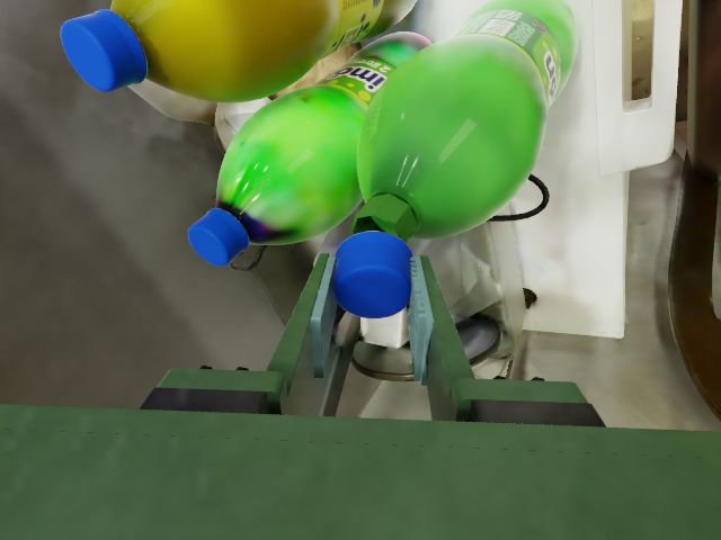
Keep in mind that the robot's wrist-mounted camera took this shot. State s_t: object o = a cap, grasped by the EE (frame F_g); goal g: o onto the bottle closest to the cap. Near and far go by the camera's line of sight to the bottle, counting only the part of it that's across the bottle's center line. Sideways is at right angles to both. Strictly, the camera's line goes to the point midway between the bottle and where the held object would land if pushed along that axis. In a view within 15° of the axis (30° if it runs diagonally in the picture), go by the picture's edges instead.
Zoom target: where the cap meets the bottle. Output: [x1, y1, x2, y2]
[310, 170, 470, 330]
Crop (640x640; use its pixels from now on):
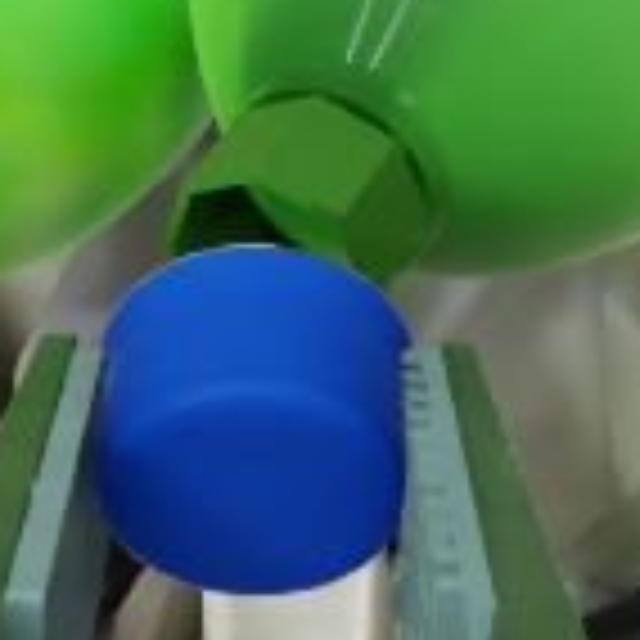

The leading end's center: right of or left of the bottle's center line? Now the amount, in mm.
right, 5.2 mm

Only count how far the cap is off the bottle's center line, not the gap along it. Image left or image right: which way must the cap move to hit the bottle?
Image left
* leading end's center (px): [256, 367]
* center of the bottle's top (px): [264, 270]
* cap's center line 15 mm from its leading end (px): [252, 476]
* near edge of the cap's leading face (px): [327, 257]
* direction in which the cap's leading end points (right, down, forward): [0.05, -0.70, 0.71]
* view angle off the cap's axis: 43 deg
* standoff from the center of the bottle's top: 12.0 mm
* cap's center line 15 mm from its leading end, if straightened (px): [188, 463]
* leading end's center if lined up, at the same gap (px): [213, 338]
